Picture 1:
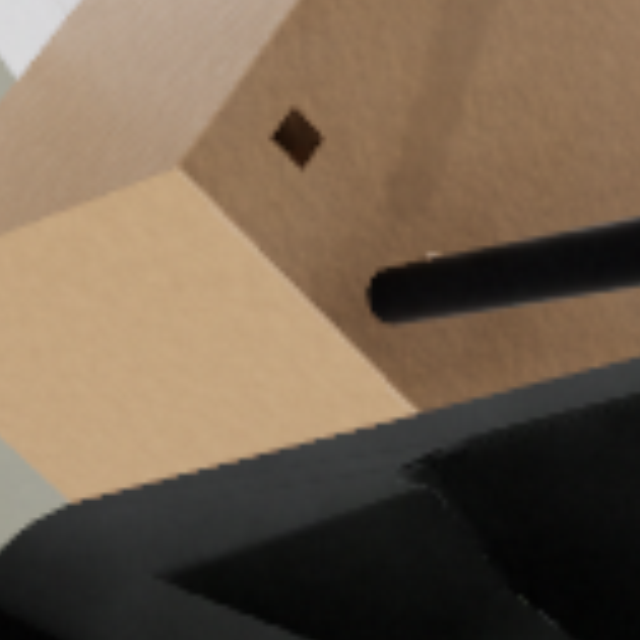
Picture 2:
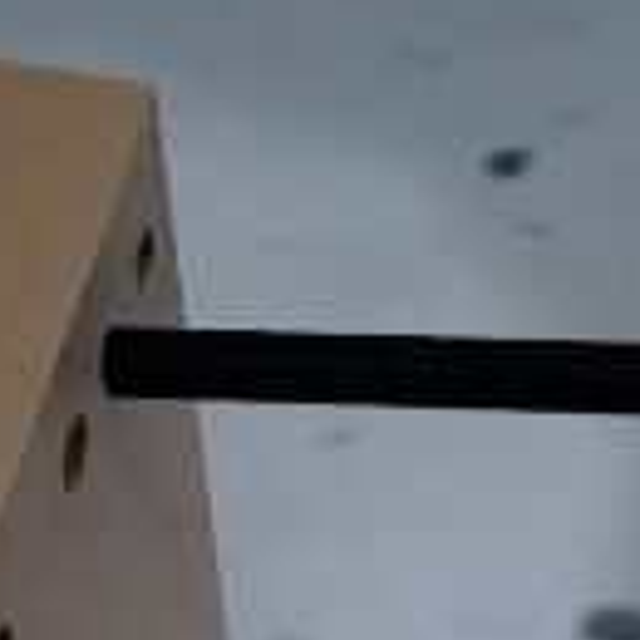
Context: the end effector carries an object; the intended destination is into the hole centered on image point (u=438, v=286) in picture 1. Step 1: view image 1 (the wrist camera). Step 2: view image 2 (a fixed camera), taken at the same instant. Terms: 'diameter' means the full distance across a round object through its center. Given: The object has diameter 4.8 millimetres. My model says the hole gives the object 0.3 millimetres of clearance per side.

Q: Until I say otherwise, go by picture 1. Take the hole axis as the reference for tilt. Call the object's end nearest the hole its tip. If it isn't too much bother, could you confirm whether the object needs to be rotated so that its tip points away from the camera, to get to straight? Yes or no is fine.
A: No
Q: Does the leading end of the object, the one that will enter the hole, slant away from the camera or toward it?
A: away
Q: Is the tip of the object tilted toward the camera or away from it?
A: away
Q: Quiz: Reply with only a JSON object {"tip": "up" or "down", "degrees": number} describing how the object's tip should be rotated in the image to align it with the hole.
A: {"tip": "down", "degrees": 2.6}
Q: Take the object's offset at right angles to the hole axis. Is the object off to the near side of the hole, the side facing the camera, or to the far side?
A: near
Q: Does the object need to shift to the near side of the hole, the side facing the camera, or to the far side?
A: far
